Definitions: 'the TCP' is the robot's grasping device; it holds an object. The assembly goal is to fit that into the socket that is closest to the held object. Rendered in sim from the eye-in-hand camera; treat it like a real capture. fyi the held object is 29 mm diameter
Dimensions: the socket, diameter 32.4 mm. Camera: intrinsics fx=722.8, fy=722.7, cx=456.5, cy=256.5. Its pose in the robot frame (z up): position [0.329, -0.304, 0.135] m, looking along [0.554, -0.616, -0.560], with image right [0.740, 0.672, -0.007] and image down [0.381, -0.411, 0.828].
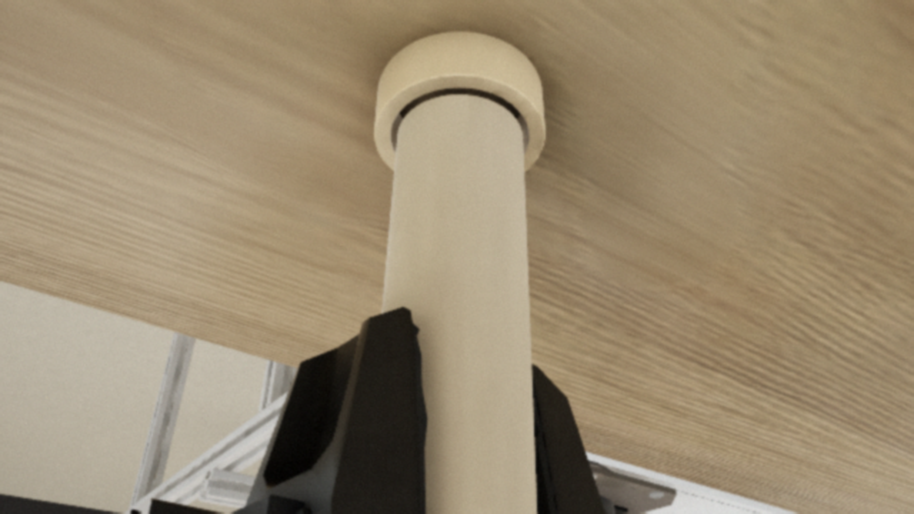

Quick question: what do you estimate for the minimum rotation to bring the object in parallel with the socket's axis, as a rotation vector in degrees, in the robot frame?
[-1, 0, 0]
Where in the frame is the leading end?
[460, 140]
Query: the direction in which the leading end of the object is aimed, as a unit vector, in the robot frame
[0.01, 0.01, -1.00]
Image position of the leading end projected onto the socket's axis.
[459, 150]
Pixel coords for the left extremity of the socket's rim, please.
[390, 140]
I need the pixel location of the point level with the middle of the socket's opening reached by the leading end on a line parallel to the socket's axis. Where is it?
[460, 129]
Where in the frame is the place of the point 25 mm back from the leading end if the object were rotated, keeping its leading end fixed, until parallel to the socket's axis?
[459, 226]
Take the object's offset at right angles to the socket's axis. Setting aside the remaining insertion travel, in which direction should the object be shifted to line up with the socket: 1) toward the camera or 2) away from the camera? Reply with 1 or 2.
2
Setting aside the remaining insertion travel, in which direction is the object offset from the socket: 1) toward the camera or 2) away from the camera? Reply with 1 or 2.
1
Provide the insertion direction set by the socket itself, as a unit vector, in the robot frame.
[0.00, 0.00, -1.00]
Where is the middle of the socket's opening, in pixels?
[459, 140]
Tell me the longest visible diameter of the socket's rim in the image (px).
137 px
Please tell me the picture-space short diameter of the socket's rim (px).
95 px
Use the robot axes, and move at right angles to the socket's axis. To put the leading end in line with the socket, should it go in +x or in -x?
+x
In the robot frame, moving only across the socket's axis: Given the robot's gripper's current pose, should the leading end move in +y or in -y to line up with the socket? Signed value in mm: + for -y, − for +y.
+3
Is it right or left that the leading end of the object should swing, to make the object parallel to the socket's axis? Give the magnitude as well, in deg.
left, 1°
